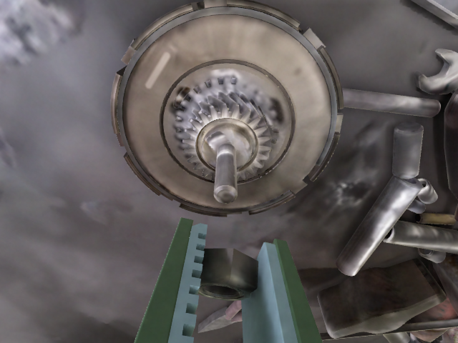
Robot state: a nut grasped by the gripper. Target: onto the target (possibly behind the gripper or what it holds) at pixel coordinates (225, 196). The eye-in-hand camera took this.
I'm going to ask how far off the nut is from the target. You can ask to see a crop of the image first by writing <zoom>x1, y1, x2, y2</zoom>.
<zoom>130, 160, 280, 310</zoom>
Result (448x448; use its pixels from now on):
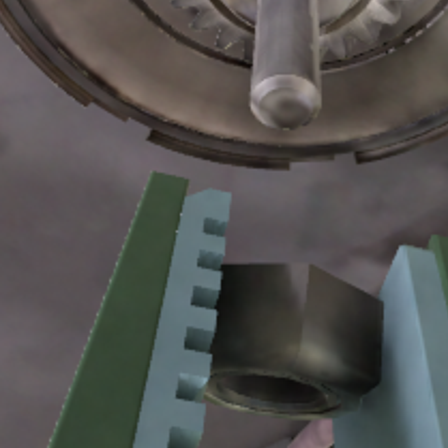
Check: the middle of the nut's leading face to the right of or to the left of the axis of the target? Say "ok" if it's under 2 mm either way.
ok
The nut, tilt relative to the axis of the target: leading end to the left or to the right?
Right
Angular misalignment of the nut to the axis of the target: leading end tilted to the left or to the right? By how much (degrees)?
6.1° right
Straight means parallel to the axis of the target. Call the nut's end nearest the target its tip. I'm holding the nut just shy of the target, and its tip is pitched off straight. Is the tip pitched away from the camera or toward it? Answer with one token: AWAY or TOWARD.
TOWARD
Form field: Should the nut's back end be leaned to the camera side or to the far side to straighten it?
The back end should be leaned 16.6° to the camera side.
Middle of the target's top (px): x=285, y=109
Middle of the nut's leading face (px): x=283, y=301
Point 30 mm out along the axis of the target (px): x=280, y=309
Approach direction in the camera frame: [0.00, -0.55, 0.83]
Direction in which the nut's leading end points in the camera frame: [0.12, -0.76, 0.64]
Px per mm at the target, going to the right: 7.9
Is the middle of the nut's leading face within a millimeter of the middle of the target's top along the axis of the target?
No
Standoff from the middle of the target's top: 29.2 mm
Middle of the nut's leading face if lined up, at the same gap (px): x=280, y=302
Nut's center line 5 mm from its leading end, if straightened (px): x=282, y=347
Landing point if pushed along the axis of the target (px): x=287, y=107
